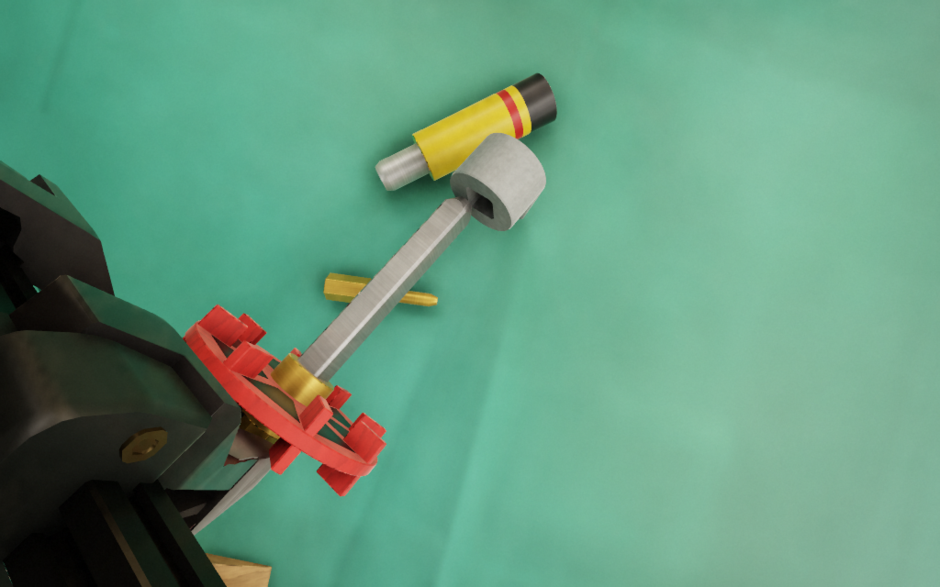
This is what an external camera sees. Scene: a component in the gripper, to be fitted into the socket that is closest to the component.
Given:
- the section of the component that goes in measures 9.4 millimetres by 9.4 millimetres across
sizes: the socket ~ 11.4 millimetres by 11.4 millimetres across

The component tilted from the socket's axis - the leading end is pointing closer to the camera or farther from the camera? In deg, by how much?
0°

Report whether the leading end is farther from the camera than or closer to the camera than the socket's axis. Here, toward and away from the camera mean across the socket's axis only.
farther

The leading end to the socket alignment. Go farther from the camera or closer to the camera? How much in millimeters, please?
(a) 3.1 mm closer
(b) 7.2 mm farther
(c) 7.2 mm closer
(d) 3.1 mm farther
c

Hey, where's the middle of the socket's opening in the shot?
(480, 203)

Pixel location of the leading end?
(465, 202)

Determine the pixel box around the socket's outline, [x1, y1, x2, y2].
[465, 185, 494, 220]

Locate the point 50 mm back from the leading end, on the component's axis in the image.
(370, 307)

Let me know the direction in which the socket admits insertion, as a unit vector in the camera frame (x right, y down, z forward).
[0.62, -0.75, 0.25]

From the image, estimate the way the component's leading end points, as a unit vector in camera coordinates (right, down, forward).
[0.62, -0.74, 0.24]

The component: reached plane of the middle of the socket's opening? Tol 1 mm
yes

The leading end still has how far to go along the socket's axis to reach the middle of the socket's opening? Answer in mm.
0.5 mm

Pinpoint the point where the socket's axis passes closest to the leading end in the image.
(479, 204)

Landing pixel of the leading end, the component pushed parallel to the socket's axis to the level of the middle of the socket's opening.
(466, 201)

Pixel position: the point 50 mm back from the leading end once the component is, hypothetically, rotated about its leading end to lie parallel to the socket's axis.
(371, 307)
